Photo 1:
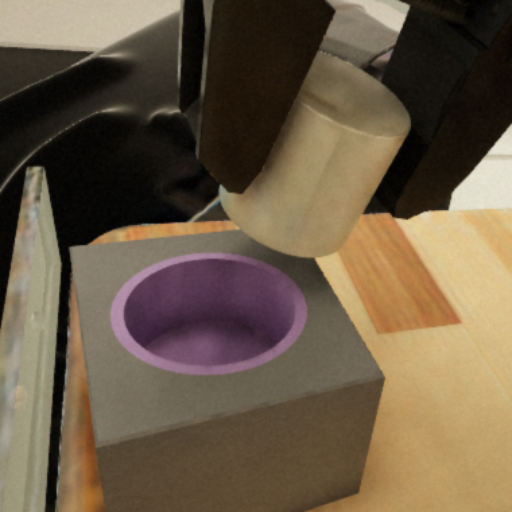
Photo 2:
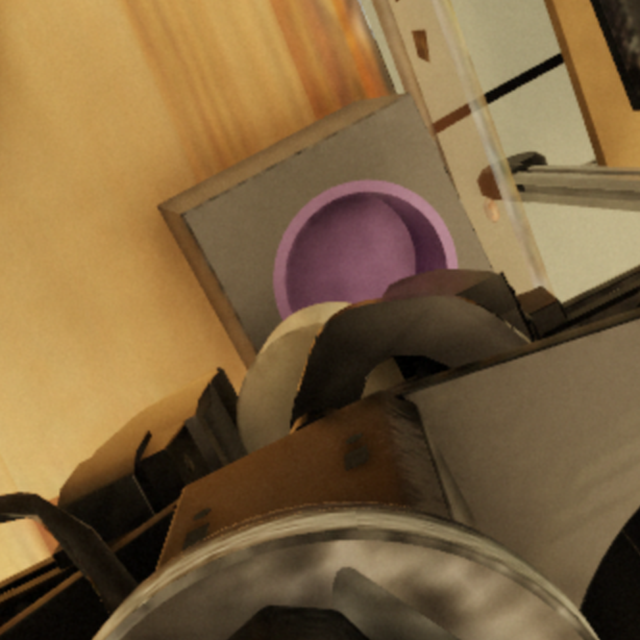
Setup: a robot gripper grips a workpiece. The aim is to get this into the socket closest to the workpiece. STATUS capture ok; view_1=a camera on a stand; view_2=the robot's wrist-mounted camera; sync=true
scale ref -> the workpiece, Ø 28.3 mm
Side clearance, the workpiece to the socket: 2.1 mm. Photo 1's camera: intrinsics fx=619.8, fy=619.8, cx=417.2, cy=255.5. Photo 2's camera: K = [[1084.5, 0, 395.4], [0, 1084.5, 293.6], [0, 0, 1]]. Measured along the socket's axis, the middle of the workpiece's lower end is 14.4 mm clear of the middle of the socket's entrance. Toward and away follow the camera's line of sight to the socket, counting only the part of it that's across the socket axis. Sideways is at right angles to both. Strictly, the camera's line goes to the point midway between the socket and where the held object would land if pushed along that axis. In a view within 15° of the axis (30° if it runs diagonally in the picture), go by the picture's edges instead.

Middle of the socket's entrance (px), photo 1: (213, 306)
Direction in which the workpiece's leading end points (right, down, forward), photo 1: [-0.47, 0.71, 0.52]
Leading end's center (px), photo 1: (285, 211)

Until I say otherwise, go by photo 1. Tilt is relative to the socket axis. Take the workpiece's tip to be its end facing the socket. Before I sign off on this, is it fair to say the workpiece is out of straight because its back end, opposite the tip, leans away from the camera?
No

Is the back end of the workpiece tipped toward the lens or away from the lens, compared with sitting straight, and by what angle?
Toward the lens, 5°
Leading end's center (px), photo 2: (336, 380)

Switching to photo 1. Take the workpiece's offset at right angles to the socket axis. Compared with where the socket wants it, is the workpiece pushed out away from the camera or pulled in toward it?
Pushed out

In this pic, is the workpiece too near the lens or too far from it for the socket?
Too far
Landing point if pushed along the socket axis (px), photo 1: (281, 266)
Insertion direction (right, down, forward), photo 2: [-0.32, -0.12, 0.94]
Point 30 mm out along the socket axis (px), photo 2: (422, 296)
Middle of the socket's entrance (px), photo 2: (368, 276)
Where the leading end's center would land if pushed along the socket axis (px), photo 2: (315, 366)

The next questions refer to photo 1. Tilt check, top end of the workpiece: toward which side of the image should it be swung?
Left

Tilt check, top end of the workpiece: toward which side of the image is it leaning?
Right
